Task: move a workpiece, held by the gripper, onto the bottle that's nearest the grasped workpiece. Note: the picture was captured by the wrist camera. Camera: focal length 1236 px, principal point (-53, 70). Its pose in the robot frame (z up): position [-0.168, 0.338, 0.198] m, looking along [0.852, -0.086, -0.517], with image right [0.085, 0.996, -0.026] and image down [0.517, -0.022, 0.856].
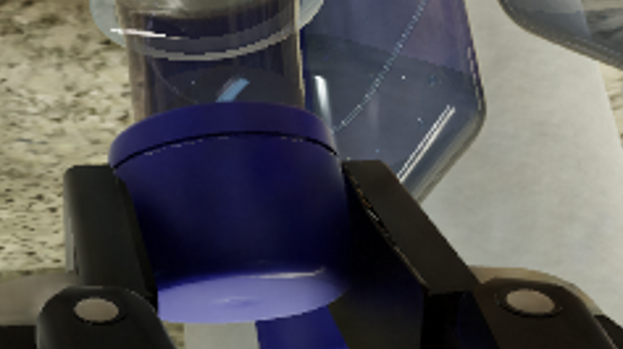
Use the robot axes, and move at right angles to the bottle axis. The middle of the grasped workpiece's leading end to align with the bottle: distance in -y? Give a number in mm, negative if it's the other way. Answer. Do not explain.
-0.6
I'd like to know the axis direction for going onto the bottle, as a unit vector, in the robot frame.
[0.00, 0.00, -1.00]
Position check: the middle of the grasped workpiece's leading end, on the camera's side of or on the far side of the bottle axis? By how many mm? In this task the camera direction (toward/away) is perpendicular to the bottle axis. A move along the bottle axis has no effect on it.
Camera's side, 0.3 mm
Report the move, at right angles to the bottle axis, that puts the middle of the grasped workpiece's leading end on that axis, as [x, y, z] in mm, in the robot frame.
[0.2, 0.6, 0.0]
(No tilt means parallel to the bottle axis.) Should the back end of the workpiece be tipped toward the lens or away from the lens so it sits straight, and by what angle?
Toward the lens, 7.6°
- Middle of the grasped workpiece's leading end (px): (216, 140)
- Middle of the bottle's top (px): (217, 110)
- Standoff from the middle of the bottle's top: 4.7 mm
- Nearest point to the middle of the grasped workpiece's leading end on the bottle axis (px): (221, 140)
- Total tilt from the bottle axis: 7.7°
